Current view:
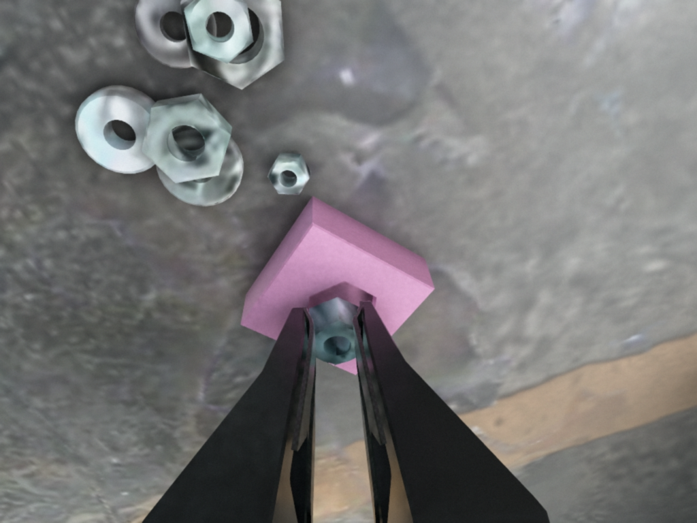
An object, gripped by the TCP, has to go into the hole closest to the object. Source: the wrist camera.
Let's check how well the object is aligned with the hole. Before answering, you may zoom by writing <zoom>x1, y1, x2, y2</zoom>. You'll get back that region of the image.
<zoom>270, 280, 410, 420</zoom>
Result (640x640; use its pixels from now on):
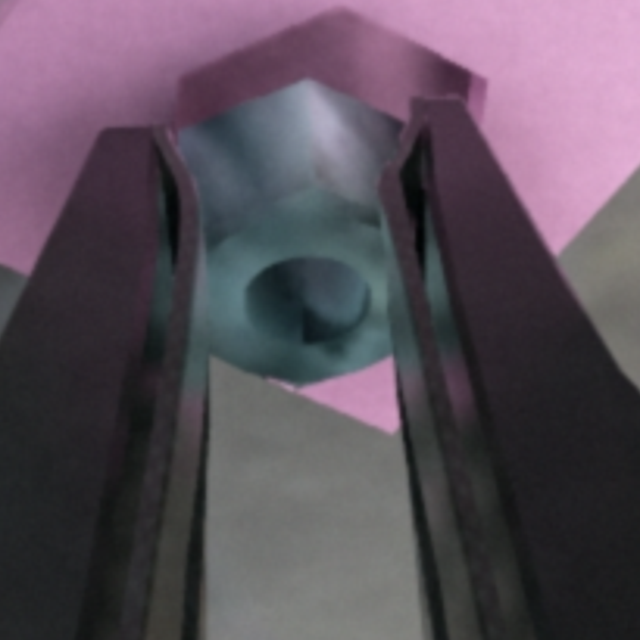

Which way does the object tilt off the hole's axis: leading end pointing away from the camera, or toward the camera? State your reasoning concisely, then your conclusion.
Leading end at [300, 174]
10 mm back along its center line: [306, 288]
If it were straight, that would be at [305, 279]
The difference has a component of 10.4 px away from the camera
At about 12.03 px/mm, that's 10.4 / 12.03 = 0.9 mm
Its back end leans asin(0.9 / 10) = 5° that way, so its leading end points toward the camera
Final answer: toward

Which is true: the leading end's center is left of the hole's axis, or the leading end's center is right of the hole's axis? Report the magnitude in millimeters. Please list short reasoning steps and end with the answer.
Leading end at [300, 174], hole at [327, 148]
Gap along the axis ≈ 2.6 mm
Pushed straight in, it lands at [298, 148]
Its miss has a component of 28.5 px left
Scale that way ≈ 15.16 px/mm
Offset = 28.5 / 15.16 = 1.9 mm
Final answer: left, 1.9 mm

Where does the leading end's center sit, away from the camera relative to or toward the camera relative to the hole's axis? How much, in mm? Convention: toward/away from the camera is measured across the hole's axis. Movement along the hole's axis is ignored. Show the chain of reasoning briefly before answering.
Leading end at [300, 174], hole at [327, 148]
Gap along the axis ≈ 2.6 mm
Pushed straight in, it lands at [298, 148]
Its miss has a component of 1.5 px toward the camera
Scale that way ≈ 11.71 px/mm
Offset = 1.5 / 11.71 = 0.1 mm
Final answer: toward, 0.1 mm

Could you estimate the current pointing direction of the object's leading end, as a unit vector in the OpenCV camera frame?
[-0.06, -0.62, 0.78]

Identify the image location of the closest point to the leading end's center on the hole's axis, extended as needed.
[329, 174]

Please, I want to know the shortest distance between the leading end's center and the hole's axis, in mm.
1.9 mm
